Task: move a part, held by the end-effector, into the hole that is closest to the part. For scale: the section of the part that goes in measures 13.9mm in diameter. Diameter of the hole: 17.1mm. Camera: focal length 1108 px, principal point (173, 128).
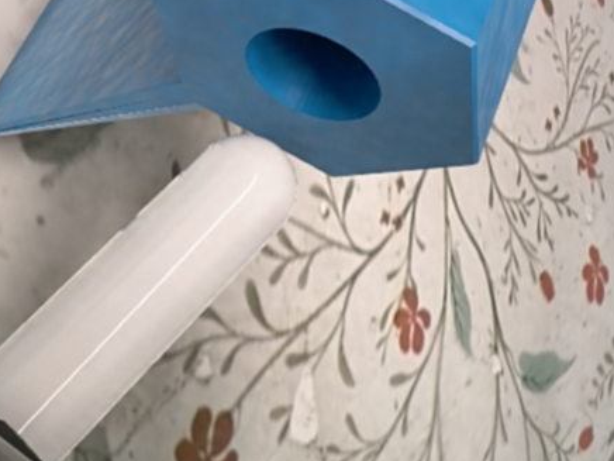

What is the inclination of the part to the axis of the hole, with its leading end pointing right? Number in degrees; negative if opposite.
+19.4

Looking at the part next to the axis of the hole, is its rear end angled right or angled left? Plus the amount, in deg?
Left, 19.4 degrees

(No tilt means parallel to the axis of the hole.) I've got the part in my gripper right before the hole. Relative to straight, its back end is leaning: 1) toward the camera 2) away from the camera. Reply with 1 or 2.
2

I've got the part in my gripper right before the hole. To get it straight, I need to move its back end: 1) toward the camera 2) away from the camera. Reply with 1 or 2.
1

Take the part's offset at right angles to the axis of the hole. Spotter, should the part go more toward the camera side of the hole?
Yes

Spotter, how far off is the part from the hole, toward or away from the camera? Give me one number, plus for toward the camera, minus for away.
-8 mm

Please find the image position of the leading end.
(280, 151)

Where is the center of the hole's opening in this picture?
(311, 76)

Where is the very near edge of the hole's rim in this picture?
(328, 38)

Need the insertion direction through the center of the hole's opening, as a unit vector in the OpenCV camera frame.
[0.41, -0.79, 0.46]

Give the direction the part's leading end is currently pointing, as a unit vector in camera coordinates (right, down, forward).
[0.70, -0.68, 0.22]

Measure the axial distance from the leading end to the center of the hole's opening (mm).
6 mm

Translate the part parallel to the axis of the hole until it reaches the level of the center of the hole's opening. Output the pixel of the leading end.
(298, 110)

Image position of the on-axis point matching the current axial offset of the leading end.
(292, 118)
